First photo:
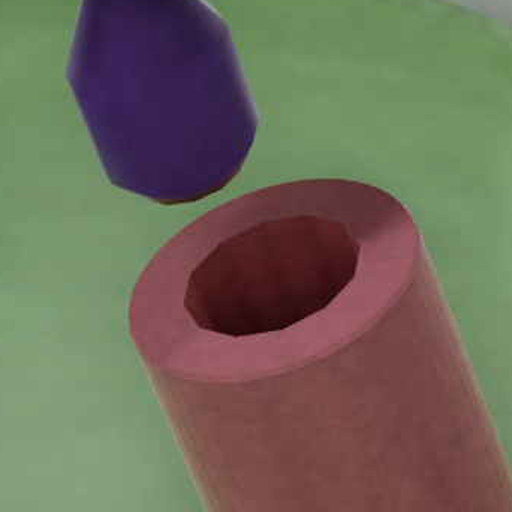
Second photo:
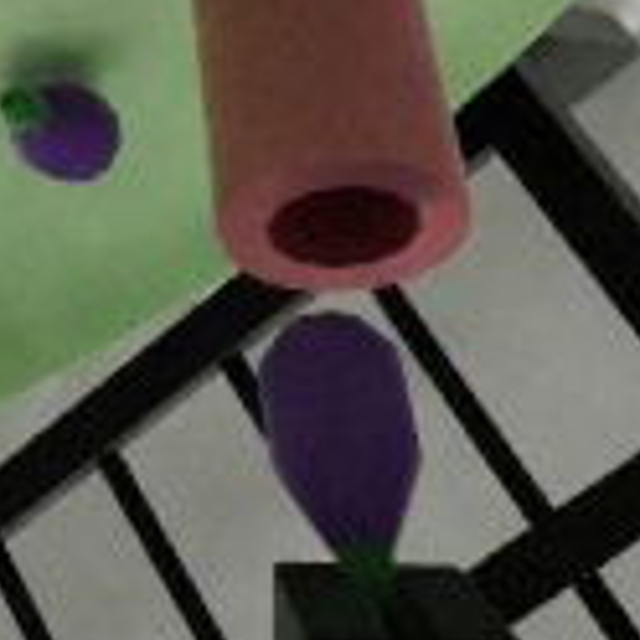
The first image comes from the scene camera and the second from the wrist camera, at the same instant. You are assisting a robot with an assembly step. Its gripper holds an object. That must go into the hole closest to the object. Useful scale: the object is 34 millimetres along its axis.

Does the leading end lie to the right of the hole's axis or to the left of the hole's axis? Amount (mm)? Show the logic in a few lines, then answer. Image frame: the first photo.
Leading end at (189, 169), hole at (271, 275)
Gap along the axis ≈ 13.0 mm
Pushed straight in, it lands at (233, 276)
Its miss has a component of 35.5 px left
Scale that way ≈ 10.67 px/mm
Offset = 35.5 / 10.67 = 3.3 mm
So: left, 3.3 mm
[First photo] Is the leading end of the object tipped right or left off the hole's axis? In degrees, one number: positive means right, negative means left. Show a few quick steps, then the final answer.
Leading end at (189, 169)
10 mm back along its center line: (158, 84)
If it were straight, that would be at (154, 85)
The difference has a component of 3.9 px right
At about 10.97 px/mm, that's 3.9 / 10.97 = 0.4 mm
Its rear end leans asin(0.4 / 10) = 2° that way, so its leading end points left
So: -2
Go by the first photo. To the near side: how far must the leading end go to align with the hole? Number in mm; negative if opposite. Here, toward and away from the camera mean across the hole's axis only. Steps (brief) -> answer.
The first photo: leading end at (189, 169), hole at (271, 275)
The second photo: leading end at (323, 336), hole at (343, 228)
Let g be the gap along the axis, d the offset away from the first photo's camera, and s the offset to the right in the first photo
s ≈ -3.3 mm
In the first photo it looks 11.9 mm out along the axis: 0.82 g + 0.58 d = 11.9
In the second photo it looks 10.9 mm out along the axis: 0.86 g - 0.46 d - 0.22 s = 10.9
Solving: g = 13.0 mm, d = 2.2 mm
So: +2.2
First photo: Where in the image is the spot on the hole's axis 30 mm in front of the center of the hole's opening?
(169, 23)
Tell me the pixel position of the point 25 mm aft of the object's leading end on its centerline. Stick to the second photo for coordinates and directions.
(367, 573)
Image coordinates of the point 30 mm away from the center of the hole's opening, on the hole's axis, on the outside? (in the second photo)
(387, 493)
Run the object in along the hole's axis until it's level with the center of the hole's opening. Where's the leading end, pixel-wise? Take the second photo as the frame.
(307, 229)
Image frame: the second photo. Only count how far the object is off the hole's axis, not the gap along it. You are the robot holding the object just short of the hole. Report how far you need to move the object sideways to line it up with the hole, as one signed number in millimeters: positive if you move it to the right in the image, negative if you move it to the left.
+4.0 mm
